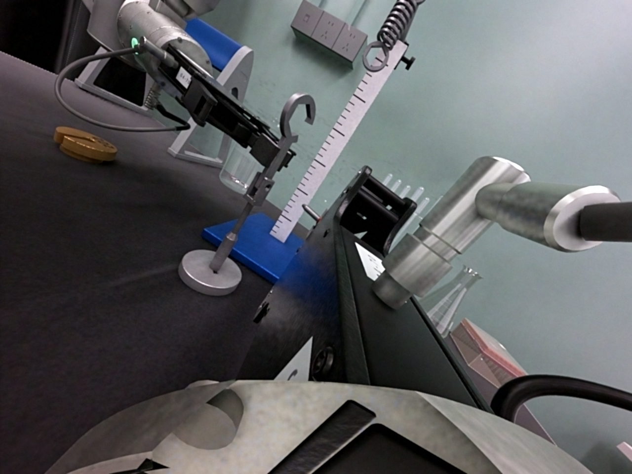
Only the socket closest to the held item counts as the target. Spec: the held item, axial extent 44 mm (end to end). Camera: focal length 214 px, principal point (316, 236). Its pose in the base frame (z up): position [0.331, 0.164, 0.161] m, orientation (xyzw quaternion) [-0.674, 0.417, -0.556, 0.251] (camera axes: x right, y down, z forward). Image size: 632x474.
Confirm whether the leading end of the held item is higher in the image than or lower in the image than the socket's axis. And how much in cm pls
0.7 cm higher
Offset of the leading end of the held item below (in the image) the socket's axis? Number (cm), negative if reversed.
-0.7
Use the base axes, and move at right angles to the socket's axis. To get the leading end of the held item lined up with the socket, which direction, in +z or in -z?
-z
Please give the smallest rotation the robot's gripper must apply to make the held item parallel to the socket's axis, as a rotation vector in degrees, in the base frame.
[-1, 0, 9]
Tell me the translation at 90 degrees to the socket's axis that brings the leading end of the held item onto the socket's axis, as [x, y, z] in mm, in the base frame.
[-2.7, 1.5, -6.8]
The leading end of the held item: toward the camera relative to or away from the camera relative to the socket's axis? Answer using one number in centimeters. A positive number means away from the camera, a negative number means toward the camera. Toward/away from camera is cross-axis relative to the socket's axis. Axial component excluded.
+0.2
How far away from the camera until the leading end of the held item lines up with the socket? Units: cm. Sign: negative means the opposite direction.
-0.2
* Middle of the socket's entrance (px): (267, 187)
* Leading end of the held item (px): (302, 204)
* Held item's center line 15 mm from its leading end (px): (314, 215)
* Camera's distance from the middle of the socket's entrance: 19.0 cm
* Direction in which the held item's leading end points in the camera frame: [-0.65, -0.63, 0.42]
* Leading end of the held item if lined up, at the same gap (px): (296, 211)
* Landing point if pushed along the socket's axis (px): (273, 181)
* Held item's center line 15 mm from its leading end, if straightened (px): (316, 215)
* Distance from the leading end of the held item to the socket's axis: 0.7 cm
